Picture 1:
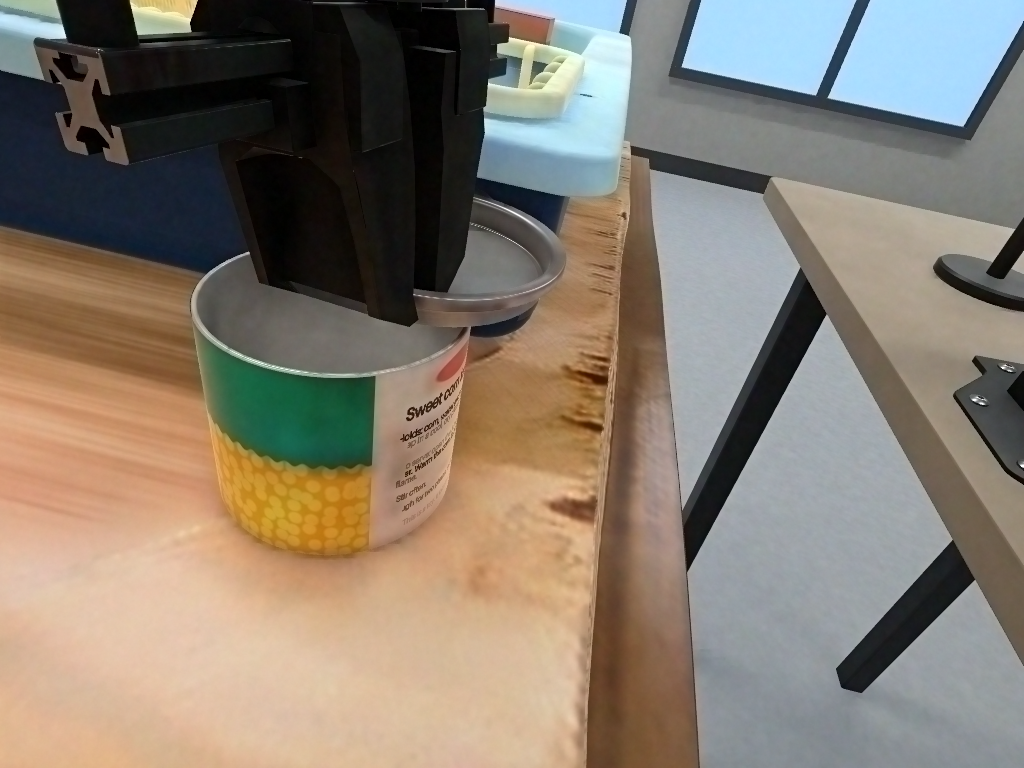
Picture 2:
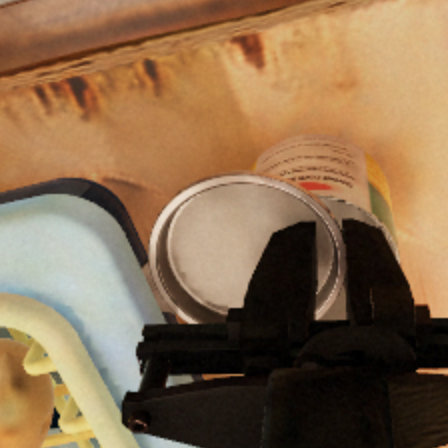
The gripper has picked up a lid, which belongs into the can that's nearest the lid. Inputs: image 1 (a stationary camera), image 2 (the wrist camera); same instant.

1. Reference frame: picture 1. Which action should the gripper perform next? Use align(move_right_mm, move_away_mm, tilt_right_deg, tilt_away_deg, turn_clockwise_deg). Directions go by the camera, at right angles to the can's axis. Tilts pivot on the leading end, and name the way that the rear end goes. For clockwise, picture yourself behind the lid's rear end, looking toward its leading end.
align(-20.9, -10.2, 0, 1, 0)
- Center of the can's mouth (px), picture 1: (339,297)
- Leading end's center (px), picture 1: (433,266)
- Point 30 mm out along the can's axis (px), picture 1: (339,162)
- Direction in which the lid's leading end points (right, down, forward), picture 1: [-0.17, 0.79, 0.59]
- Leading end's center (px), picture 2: (251,249)
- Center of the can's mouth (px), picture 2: (313,273)
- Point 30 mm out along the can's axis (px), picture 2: (310,328)
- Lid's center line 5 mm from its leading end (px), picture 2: (249,257)
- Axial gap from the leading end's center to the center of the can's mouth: 4.6 mm
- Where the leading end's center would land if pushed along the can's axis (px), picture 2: (252,242)
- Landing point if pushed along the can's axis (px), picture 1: (431,283)

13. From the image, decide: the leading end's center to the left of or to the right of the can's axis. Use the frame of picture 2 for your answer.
Left

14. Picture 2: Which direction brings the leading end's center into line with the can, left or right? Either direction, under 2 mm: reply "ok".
Right

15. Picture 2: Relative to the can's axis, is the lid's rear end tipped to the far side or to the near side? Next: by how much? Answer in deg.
Near side, 0.8 degrees
